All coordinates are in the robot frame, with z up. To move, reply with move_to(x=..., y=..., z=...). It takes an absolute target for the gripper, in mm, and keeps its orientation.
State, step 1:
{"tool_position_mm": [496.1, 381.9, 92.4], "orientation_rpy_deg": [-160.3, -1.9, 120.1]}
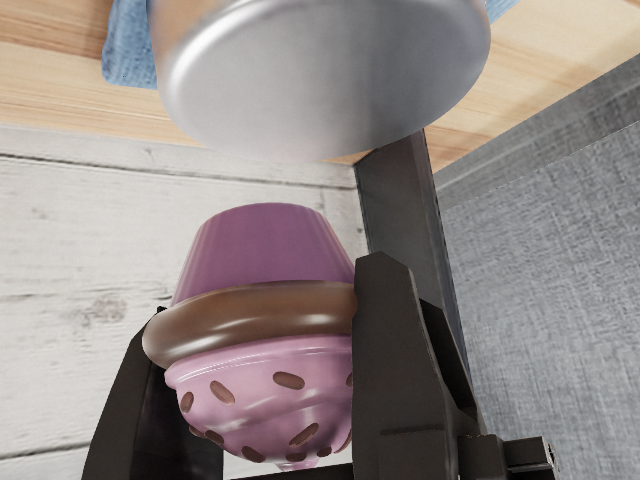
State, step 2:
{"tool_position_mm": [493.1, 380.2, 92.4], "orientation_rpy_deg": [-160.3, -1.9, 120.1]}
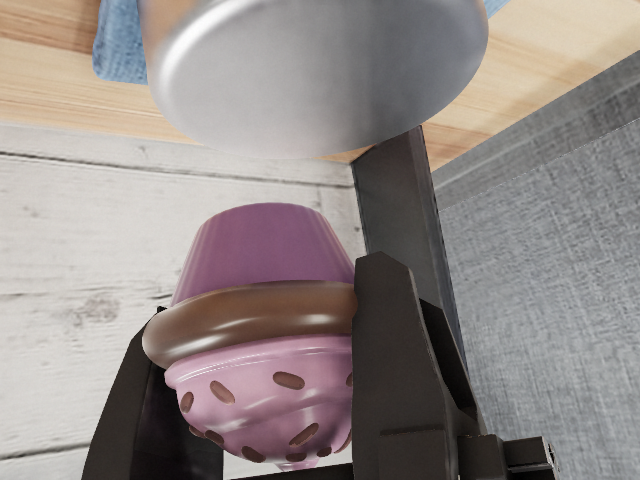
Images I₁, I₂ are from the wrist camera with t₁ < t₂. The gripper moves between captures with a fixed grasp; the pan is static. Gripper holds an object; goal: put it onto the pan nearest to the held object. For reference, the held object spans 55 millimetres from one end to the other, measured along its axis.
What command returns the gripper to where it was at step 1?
move_to(x=496.1, y=381.9, z=92.4)
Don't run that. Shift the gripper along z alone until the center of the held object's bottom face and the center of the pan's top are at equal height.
move_to(x=493.1, y=380.2, z=54.4)
